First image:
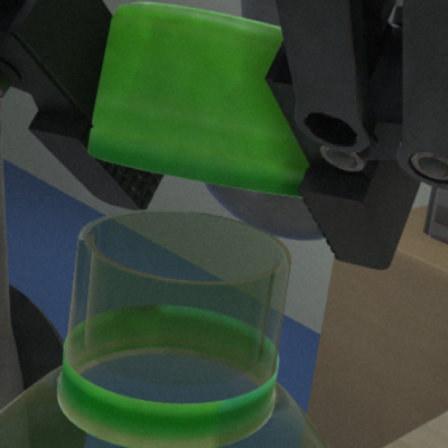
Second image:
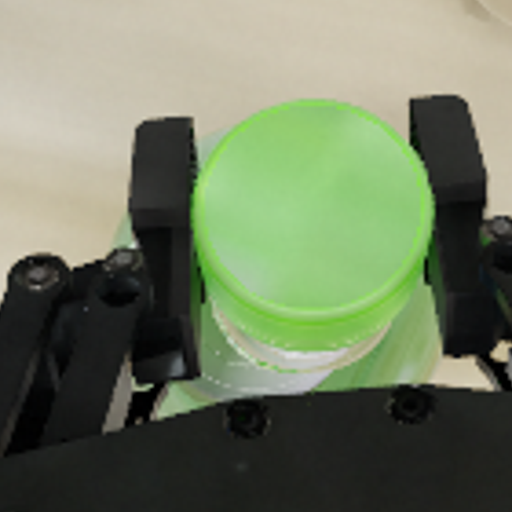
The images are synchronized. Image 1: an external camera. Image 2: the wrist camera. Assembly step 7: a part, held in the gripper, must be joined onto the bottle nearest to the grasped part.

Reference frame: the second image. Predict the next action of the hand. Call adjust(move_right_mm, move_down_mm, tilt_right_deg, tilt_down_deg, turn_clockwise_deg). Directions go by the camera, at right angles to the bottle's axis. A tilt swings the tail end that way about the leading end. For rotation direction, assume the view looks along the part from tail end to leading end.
adjust(0.6, 5.0, 5, 13, 0)
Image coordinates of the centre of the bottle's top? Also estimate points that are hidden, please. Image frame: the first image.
(188, 244)
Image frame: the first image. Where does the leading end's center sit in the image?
(216, 176)
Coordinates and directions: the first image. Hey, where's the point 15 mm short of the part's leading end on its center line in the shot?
(237, 54)
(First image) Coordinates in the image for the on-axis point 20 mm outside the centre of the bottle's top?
(206, 80)
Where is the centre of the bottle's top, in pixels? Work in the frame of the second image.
(311, 283)
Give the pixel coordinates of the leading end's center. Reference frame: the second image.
(311, 244)
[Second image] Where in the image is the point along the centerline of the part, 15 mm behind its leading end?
(309, 210)
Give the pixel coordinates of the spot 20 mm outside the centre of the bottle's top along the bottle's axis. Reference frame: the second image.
(324, 277)
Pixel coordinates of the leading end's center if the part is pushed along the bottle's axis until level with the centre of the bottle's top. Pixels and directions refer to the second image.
(307, 248)
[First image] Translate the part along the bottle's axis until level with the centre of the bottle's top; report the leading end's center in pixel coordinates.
(210, 234)
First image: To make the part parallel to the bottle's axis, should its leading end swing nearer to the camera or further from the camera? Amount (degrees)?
Further, 13°
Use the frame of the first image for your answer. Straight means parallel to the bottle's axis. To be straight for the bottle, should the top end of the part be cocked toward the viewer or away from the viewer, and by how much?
Toward the viewer, 13°
